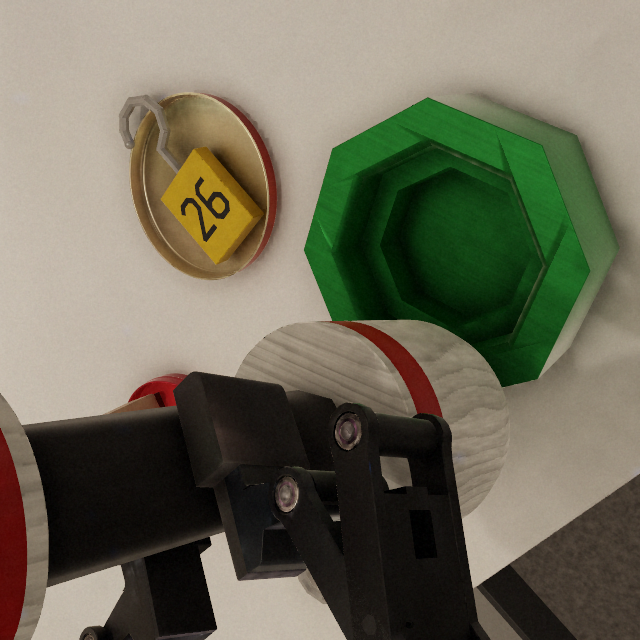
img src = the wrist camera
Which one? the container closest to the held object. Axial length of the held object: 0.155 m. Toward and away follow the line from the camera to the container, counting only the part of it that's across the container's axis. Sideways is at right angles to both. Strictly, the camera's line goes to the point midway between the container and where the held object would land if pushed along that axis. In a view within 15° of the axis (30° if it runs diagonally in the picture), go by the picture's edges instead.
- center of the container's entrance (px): (430, 259)
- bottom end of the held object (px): (422, 420)
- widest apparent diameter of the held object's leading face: 193 px
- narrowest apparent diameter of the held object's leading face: 162 px
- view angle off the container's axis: 29°
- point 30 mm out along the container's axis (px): (372, 286)
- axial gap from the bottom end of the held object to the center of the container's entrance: 15.4 mm
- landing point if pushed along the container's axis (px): (448, 399)
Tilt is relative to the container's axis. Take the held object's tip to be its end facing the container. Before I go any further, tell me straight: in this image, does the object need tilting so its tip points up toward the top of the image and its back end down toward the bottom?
Yes
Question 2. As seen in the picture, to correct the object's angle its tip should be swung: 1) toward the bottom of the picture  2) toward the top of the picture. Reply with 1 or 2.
2
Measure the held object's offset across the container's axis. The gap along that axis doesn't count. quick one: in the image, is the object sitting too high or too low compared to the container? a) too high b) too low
b
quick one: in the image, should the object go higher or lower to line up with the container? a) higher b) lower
a
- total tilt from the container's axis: 15°
